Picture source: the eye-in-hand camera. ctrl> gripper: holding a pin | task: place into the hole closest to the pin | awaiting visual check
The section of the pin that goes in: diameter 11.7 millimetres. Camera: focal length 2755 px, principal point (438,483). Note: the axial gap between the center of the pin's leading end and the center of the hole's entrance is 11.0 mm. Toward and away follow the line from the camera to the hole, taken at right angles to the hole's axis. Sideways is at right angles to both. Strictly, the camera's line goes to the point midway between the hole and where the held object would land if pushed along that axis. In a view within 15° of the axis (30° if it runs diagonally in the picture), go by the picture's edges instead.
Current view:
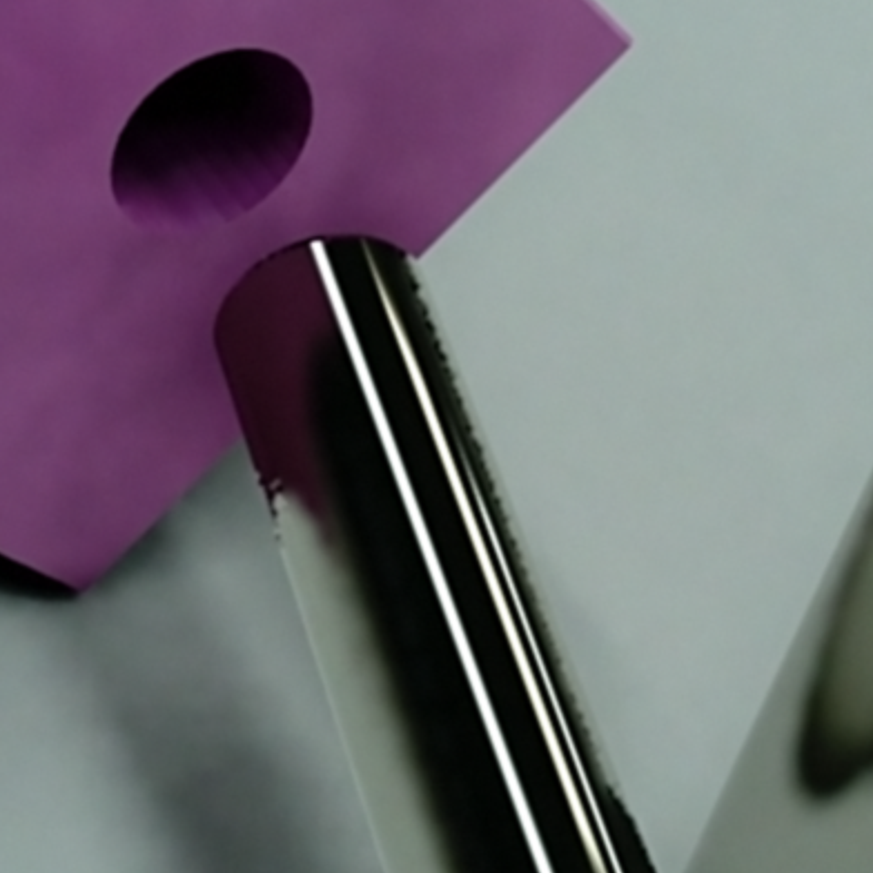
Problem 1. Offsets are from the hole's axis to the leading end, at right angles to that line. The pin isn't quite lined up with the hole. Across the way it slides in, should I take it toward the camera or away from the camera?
toward

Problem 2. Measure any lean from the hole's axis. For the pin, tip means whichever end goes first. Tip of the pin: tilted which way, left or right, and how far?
14° to the right

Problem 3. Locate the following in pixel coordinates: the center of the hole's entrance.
(213,143)

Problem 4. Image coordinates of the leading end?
(315,298)

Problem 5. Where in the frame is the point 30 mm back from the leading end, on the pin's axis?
(483,771)

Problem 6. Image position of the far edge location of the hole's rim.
(259,203)

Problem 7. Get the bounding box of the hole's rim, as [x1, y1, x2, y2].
[110, 48, 312, 234]

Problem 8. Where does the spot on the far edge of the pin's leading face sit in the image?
(357,352)

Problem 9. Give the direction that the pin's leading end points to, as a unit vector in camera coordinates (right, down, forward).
[-0.29, -0.78, 0.56]

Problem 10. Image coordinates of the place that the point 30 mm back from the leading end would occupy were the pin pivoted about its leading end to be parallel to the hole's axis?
(624,692)

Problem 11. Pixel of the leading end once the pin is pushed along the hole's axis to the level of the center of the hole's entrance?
(219,175)
